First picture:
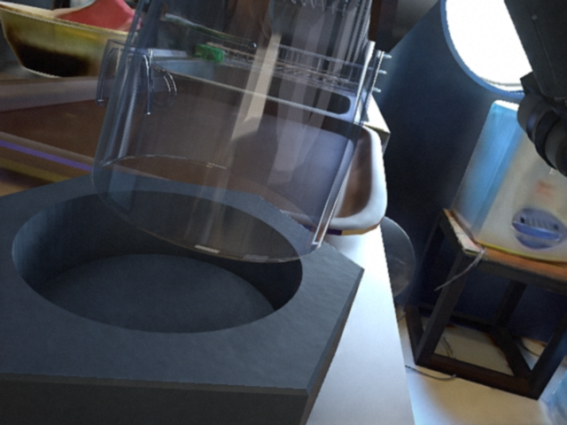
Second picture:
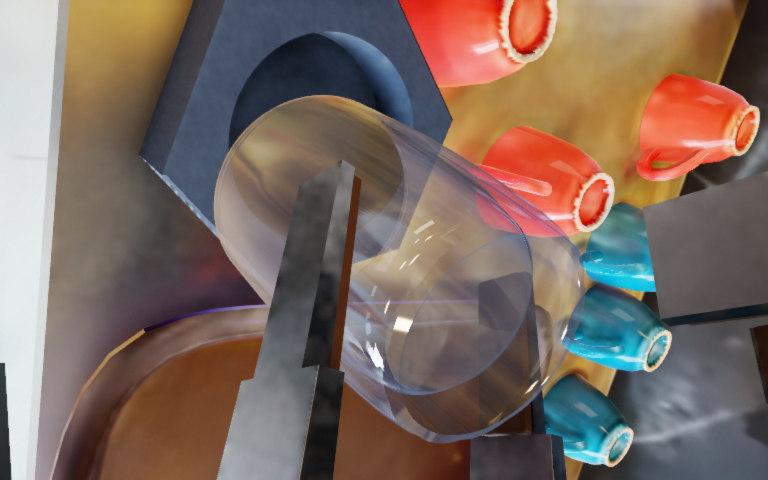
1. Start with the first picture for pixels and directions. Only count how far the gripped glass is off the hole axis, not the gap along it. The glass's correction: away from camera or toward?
Toward the camera.

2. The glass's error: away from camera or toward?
Away from the camera.

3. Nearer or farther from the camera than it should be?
farther

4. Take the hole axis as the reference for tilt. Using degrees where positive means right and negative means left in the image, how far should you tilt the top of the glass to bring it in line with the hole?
-6°

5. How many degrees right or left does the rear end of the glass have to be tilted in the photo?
6° left.

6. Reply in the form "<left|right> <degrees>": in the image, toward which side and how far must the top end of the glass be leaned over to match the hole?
left 6

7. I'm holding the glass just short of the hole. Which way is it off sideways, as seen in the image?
Right.

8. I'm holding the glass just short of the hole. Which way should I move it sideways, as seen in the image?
Left.

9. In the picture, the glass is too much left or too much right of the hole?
Too much right
